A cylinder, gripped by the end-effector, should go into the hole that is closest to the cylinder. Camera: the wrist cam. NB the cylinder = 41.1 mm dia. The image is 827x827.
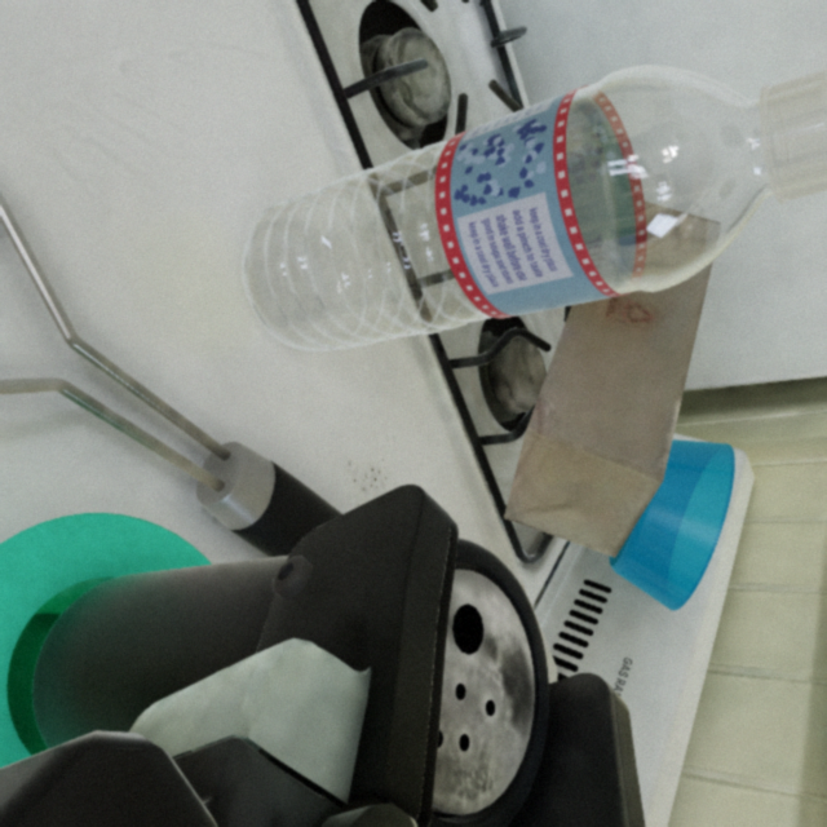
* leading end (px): (132, 673)
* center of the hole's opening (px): (113, 674)
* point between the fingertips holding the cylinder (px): (468, 614)
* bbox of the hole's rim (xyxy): [7, 577, 200, 784]
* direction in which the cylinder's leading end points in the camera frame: [-0.72, 0.22, 0.66]
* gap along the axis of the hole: 5.1 mm
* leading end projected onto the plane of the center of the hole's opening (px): (120, 677)
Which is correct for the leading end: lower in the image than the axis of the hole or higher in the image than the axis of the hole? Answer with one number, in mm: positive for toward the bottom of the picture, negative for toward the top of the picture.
1.2
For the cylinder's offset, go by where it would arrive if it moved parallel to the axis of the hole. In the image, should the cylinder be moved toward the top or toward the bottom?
Top
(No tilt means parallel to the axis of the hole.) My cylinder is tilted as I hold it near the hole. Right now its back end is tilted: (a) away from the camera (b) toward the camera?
b
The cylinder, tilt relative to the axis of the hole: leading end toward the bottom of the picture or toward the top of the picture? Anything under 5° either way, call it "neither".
up
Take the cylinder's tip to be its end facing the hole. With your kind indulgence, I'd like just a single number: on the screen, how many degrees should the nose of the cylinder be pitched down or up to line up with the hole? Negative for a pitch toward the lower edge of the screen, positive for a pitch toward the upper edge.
-10°
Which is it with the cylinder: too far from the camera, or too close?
Too far from the camera, 1.4 mm.
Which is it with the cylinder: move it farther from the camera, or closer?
Move it closer to the camera, 1.4 mm.
